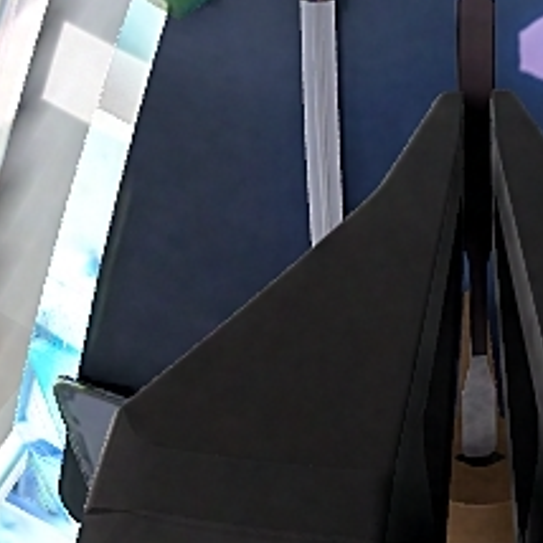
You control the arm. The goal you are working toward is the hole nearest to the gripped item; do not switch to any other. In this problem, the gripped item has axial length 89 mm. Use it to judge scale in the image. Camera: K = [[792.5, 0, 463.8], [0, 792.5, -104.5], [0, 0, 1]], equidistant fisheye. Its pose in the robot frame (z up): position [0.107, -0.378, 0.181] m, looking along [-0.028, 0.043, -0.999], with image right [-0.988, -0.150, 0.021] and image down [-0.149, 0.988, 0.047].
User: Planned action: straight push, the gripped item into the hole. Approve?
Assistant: Yes. It's lined up and straight, so slide it straight in.

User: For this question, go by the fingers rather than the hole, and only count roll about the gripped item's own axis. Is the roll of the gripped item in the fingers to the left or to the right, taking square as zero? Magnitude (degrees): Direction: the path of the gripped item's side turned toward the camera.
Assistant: Hard to tell from this view: somewhere between 7.0 degrees right and 36.0 degrees right. I'd look again from closer, or from another side.

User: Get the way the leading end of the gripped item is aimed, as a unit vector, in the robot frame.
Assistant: [-0.16, 0.99, -0.01]

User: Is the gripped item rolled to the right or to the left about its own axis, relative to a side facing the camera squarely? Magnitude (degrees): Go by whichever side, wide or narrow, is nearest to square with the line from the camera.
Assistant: Can't tell exactly from this view: somewhere between 3.0 degrees left and 25.0 degrees right. I'd look again from closer, or from another side.

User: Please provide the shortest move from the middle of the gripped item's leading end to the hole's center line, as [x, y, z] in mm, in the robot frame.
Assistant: [-0.1, 0.0, 0.2]
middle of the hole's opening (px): (479, 457)
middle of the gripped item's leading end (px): (479, 456)
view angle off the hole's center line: 46.7 degrees

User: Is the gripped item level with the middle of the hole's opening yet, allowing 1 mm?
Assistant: yes
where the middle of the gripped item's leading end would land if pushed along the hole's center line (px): (479, 456)
